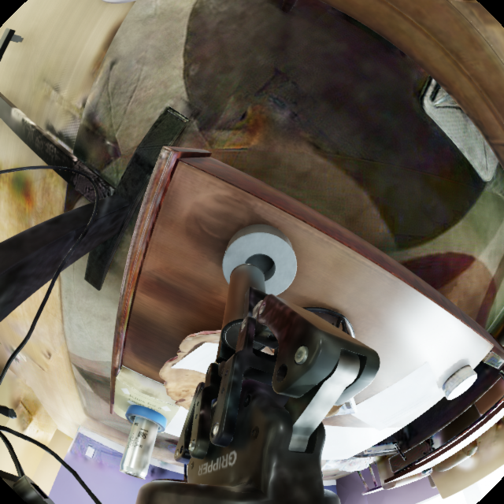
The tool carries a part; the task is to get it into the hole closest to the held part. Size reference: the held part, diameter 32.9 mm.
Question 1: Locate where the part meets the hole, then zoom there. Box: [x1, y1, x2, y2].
[210, 210, 310, 310]
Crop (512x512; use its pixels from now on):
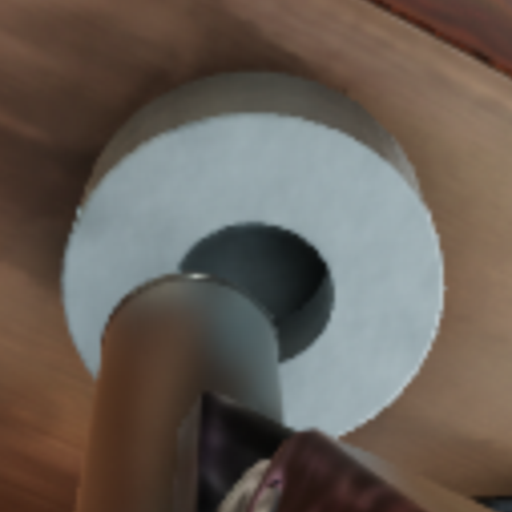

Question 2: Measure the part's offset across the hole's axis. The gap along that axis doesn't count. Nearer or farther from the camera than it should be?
nearer

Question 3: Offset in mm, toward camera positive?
2.7 mm

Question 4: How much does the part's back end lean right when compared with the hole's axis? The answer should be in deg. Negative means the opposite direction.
+2

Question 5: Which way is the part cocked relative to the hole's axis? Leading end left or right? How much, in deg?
2 degrees left
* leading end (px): (190, 351)
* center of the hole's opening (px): (252, 297)
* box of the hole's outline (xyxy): [171, 222, 334, 367]
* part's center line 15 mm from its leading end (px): (188, 393)
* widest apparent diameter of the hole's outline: 163 px
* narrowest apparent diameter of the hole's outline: 144 px
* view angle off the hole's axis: 27 degrees
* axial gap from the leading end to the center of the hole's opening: 28.2 mm
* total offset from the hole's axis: 11.9 mm
